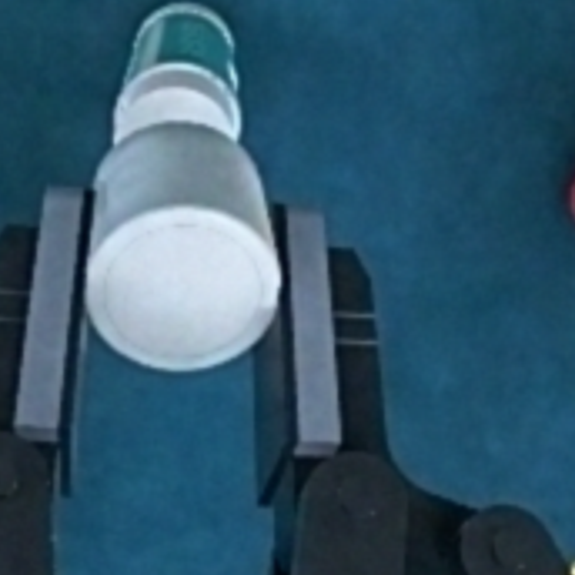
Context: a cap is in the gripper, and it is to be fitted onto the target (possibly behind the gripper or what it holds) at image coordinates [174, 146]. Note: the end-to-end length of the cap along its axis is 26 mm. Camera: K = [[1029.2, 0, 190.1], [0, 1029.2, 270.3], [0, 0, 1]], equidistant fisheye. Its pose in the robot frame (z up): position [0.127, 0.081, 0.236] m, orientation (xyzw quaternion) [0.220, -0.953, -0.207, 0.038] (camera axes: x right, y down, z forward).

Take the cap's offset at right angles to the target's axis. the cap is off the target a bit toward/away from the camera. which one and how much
toward, 2.9 mm
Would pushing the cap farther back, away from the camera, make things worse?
No
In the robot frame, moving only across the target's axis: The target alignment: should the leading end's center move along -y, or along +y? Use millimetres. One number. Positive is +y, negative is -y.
3.1
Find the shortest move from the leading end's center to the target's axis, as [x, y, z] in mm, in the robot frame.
[0.1, 3.1, 0.0]
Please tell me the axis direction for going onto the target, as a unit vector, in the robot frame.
[0.00, 0.00, -1.00]
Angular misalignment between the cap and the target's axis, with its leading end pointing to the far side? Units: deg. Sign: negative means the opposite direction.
-8
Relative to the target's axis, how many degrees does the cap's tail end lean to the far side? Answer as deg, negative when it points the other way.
8
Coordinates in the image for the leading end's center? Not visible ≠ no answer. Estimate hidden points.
[176, 197]
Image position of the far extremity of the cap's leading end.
[168, 269]
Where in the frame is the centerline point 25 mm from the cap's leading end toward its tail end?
[182, 290]
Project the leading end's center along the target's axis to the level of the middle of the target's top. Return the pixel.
[183, 131]
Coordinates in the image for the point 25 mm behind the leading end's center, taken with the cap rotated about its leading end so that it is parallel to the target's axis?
[170, 266]
